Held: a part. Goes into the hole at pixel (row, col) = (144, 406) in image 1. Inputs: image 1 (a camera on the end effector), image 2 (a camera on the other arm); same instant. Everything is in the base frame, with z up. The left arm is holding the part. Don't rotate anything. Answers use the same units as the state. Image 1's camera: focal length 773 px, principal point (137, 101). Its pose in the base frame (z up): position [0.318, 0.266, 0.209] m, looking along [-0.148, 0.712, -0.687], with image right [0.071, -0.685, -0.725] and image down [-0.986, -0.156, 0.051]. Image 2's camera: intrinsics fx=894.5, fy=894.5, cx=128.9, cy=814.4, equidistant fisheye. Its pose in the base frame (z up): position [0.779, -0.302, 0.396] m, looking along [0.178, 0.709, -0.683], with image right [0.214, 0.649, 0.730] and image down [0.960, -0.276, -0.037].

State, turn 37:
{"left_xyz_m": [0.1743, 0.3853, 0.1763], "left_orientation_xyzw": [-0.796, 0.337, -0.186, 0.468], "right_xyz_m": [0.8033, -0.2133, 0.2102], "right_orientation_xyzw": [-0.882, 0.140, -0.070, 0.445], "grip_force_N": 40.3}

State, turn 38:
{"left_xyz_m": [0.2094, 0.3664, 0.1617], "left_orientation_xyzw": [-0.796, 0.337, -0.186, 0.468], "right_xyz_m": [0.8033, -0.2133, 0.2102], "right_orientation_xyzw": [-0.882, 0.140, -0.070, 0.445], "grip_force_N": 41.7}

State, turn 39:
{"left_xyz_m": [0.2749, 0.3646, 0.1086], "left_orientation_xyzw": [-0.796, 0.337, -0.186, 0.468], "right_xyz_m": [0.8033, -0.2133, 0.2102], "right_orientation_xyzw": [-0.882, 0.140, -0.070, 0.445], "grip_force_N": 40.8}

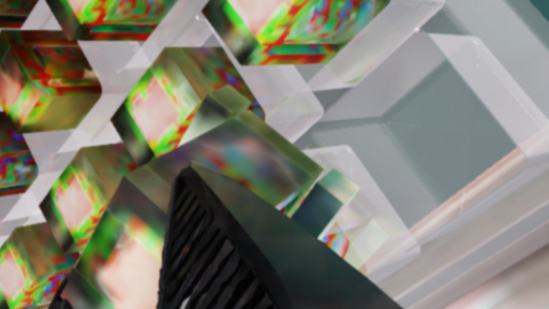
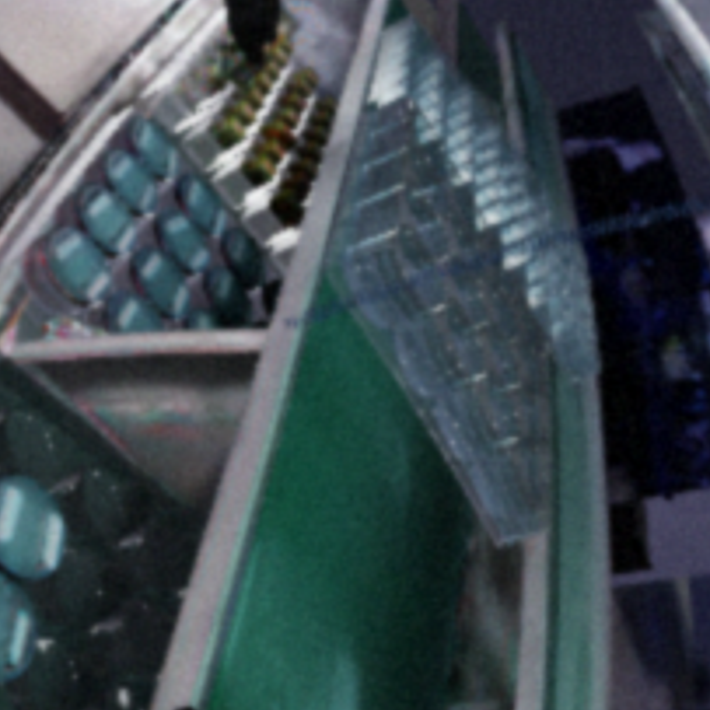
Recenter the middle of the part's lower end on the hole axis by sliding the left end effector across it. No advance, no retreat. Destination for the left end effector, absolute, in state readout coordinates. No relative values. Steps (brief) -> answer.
Now at [0.2749, 0.3646, 0.1086]
Move by [0.0087, -0.0160, 0.0000]
x: 0.2749 + 0.0087 = 0.2836
y: 0.3646 - 0.0160 = 0.3486
z: 0.1086 + 0.0000 = 0.1086
Answer: [0.2836, 0.3486, 0.1086]

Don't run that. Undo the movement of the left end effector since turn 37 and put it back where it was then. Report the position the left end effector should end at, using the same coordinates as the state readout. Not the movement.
[0.1743, 0.3853, 0.1763]
